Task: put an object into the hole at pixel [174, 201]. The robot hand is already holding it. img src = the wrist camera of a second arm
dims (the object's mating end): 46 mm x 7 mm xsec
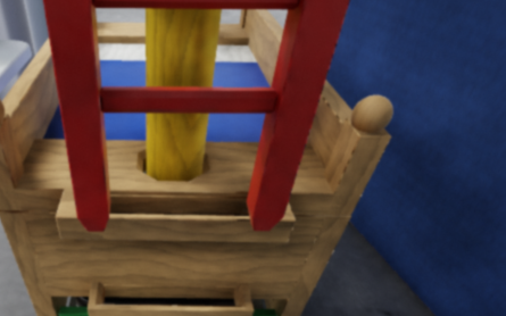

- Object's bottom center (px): (178, 227)
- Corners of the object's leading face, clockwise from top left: (87, 221), (267, 221), (272, 232), (85, 233)
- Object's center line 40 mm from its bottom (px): (193, 30)
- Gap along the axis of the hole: 2.8 mm
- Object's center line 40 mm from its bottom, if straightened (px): (193, 34)
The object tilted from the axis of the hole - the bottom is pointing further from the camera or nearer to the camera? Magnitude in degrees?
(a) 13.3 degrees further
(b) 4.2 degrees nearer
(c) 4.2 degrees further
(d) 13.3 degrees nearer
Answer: b
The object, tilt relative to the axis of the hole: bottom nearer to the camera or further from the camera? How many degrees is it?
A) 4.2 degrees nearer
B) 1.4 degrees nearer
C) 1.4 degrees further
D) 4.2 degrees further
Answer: A
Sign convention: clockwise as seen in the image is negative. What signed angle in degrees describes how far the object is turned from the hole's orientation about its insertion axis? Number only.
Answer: 1.9
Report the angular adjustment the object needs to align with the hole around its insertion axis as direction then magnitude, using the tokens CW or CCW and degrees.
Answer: CW 1.9
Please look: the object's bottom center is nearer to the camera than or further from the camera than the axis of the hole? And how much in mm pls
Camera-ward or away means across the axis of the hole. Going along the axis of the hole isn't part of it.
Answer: Nearer, 13.6 mm
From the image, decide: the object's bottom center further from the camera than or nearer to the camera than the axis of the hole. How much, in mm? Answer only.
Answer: Nearer, 13.6 mm
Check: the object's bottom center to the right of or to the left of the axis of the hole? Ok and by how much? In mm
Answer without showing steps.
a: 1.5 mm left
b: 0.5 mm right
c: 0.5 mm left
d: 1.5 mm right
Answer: d
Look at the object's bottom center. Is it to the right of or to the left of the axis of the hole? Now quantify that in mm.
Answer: Right, 1.5 mm
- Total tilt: 4.2 degrees
